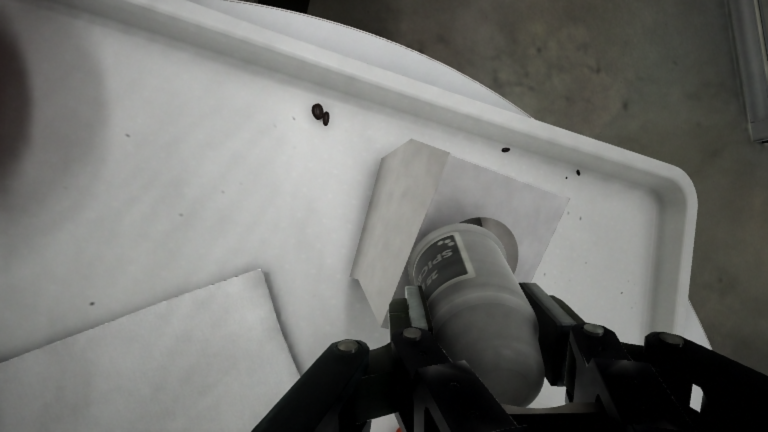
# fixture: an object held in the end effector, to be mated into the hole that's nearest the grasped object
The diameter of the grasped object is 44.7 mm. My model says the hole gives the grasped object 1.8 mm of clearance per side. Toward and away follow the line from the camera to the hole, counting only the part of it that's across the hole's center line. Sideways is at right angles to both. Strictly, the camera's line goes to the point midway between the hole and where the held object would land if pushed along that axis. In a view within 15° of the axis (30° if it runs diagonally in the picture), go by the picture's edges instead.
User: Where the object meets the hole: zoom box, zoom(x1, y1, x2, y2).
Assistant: zoom(290, 32, 690, 432)
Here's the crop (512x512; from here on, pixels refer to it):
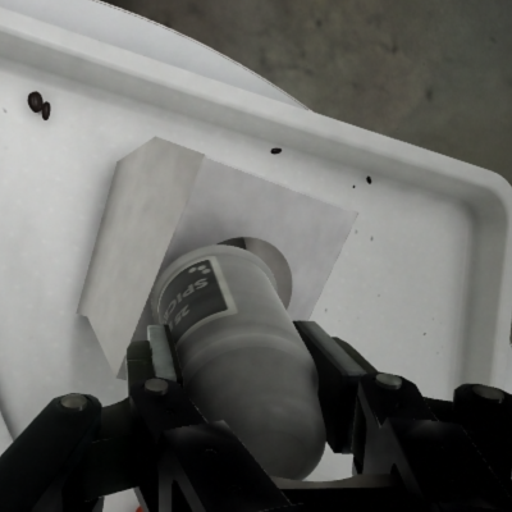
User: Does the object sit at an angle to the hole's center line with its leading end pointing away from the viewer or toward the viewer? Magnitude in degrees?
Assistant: away, 6 degrees
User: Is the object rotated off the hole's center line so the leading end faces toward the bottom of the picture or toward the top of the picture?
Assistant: up
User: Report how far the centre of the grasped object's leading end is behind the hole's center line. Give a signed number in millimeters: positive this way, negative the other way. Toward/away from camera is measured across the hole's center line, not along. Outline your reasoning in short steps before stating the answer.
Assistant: Leading end at [213, 299], hole at [236, 297]
Gap along the axis ≈ 7.6 mm
Pushed straight in, it lands at [204, 290]
Its miss has a component of 27.5 px toward the viewer
Scale that way ≈ 2.23 px/mm
Offset = 27.5 / 2.23 = 12.3 mm
Final answer: -12.3
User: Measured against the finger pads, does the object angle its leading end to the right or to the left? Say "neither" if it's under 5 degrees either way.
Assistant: neither
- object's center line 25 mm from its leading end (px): [227, 340]
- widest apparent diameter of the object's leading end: 123 px
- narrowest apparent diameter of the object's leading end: 104 px
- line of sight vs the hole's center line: 37 degrees
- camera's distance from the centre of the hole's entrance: 20.5 cm
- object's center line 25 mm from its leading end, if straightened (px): [247, 331]
